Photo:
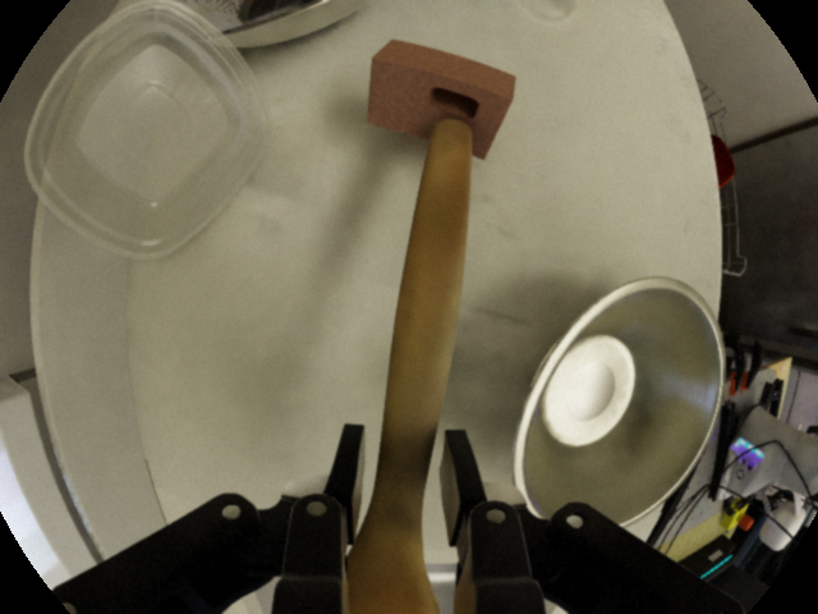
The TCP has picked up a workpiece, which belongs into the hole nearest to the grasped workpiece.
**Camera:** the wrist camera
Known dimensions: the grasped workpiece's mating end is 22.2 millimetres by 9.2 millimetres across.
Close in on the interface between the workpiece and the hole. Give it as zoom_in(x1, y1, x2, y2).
zoom_in(330, 70, 510, 250)
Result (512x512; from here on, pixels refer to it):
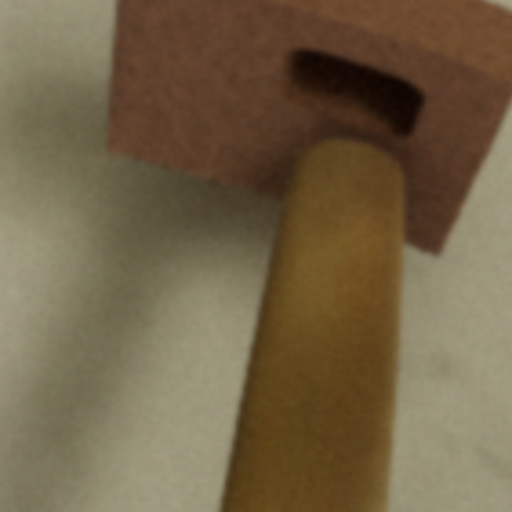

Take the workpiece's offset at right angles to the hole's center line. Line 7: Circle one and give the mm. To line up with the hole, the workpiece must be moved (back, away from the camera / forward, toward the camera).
Forward, toward the camera, 12 mm

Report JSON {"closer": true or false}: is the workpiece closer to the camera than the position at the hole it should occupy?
{"closer": false}

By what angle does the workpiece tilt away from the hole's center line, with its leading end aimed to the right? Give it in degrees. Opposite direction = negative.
-9

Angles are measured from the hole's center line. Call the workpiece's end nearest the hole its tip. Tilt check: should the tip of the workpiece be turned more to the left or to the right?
right

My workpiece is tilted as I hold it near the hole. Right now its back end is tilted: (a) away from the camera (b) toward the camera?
a

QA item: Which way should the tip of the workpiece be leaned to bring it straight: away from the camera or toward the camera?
The tip should be leaned 4° away from the camera.

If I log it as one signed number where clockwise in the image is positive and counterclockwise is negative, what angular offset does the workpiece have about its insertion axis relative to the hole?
-8°

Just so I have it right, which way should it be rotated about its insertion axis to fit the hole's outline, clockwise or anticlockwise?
Clockwise
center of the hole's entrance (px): (350,92)
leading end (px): (350,157)
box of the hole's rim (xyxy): [279, 49, 423, 136]
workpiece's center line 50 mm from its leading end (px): (324,357)
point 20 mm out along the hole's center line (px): (326,146)
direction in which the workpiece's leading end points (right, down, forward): [0.16, -0.95, 0.27]
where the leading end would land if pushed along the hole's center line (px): (353,148)
